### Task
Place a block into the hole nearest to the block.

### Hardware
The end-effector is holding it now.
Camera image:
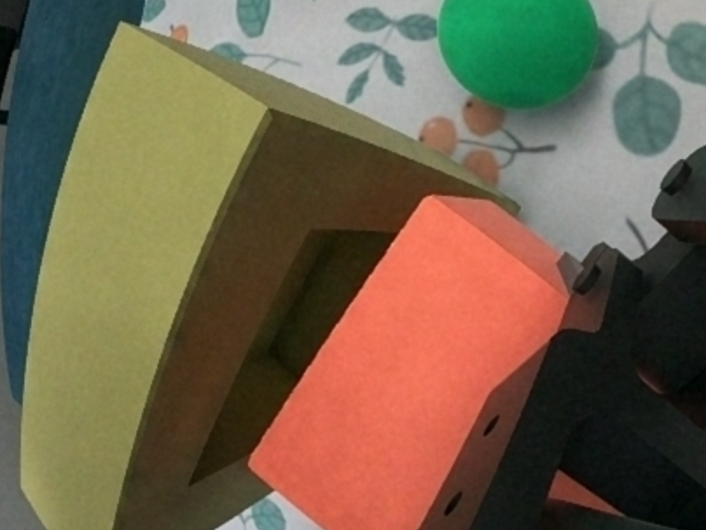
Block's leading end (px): (381, 313)
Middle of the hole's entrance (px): (324, 350)
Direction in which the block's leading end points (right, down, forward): [-0.77, -0.63, 0.10]
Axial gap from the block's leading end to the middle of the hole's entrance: 6.5 mm
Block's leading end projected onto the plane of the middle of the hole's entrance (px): (361, 297)
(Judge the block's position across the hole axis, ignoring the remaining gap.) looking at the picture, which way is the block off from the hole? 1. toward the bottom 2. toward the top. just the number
2
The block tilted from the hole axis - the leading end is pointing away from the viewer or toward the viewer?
Toward
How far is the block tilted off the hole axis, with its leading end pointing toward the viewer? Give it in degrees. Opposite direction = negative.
8
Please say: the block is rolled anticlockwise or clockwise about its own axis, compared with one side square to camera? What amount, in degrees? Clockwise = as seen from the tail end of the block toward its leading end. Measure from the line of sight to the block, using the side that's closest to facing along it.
Anticlockwise, 23°
